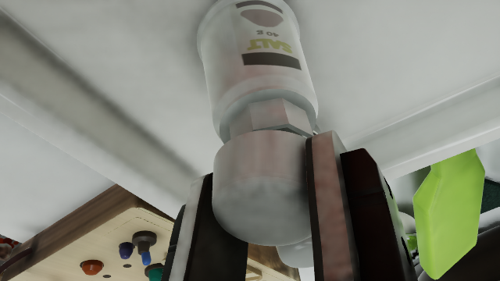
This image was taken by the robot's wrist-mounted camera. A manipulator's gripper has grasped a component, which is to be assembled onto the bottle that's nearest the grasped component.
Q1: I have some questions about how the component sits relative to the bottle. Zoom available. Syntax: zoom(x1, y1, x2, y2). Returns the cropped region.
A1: zoom(160, 60, 350, 250)
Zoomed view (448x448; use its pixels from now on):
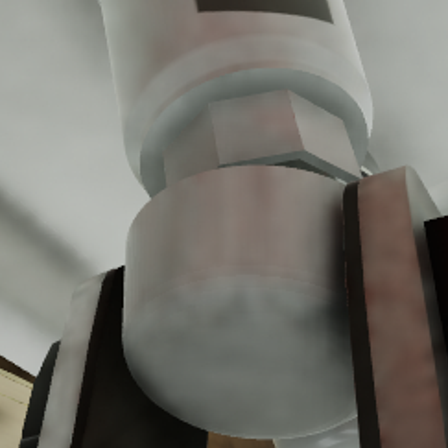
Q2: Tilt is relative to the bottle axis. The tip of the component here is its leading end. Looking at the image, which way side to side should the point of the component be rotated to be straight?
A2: Left
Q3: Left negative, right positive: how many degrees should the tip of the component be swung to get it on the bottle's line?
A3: -11°
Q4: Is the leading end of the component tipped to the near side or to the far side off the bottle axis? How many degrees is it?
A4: 4° to the far side
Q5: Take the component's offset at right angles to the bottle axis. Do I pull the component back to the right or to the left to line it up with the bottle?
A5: right
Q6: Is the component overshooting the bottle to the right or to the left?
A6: left
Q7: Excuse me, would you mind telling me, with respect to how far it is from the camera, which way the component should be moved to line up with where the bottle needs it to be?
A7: Farther from the camera
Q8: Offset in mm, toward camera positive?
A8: 4.7 mm
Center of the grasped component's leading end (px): (261, 264)
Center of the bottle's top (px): (269, 223)
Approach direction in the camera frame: [-0.12, -0.73, 0.68]
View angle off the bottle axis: 51°
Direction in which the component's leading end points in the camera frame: [0.08, -0.71, 0.70]
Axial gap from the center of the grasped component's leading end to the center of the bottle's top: 9.8 mm
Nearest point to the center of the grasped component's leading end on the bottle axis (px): (283, 284)
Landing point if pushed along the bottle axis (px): (248, 203)
